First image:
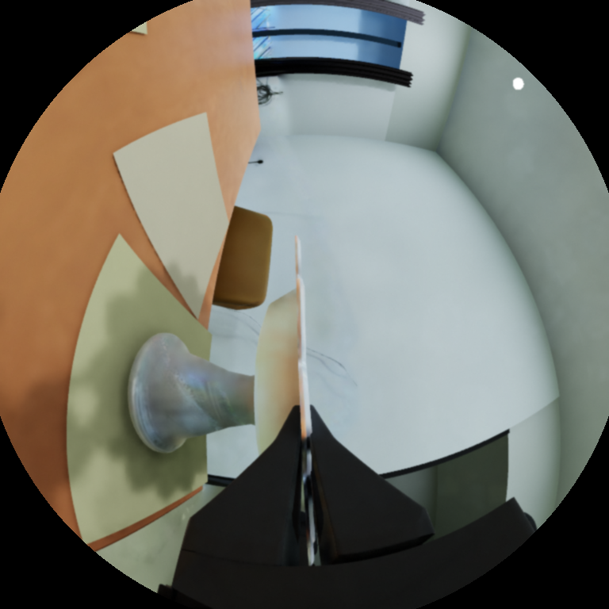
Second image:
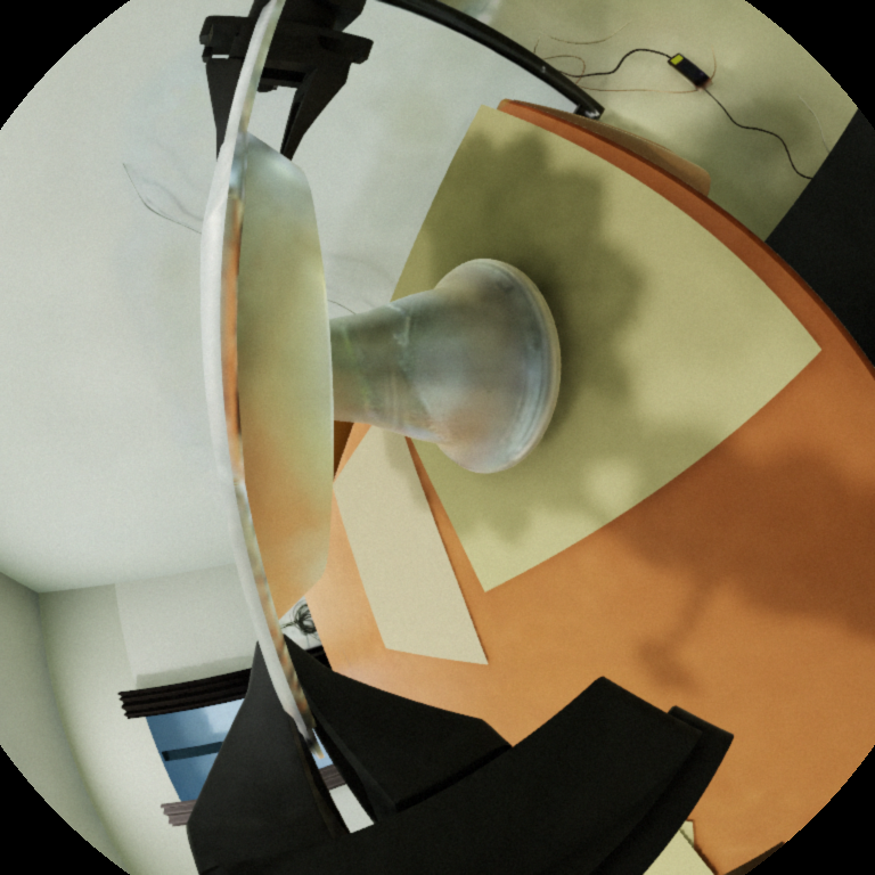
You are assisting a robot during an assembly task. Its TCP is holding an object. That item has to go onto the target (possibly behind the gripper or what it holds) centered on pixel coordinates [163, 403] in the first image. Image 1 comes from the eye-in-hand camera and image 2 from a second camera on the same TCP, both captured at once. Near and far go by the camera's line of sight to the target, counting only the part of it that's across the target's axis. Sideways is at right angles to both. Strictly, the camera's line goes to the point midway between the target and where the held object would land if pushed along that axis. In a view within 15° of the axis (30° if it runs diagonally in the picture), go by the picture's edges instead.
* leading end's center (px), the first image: (166, 393)
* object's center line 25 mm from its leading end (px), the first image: (184, 395)
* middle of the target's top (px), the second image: (490, 340)
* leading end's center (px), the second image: (477, 365)
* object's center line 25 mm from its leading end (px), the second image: (446, 366)
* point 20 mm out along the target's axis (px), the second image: (467, 339)
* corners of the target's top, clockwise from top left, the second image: (480, 103), (823, 349), (484, 592), (370, 350)
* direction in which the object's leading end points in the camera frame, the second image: [0.83, -0.12, 0.54]
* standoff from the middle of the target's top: 11.7 mm
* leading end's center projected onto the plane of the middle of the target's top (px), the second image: (489, 365)
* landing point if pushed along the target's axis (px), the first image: (158, 391)
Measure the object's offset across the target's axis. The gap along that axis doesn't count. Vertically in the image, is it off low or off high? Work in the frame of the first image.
High
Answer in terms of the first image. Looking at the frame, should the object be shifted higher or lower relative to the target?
Lower
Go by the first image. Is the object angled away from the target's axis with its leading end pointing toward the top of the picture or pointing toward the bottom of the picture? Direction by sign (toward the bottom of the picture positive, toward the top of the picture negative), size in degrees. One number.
0
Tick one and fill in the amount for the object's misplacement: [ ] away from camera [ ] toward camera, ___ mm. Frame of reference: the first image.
Toward camera, 11.7 mm
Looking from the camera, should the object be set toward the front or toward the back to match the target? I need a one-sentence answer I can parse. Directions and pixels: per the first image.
It should be set toward the back.
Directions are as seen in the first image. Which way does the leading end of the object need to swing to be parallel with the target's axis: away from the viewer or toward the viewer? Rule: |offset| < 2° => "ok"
ok
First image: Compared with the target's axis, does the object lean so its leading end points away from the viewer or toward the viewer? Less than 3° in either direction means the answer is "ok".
ok
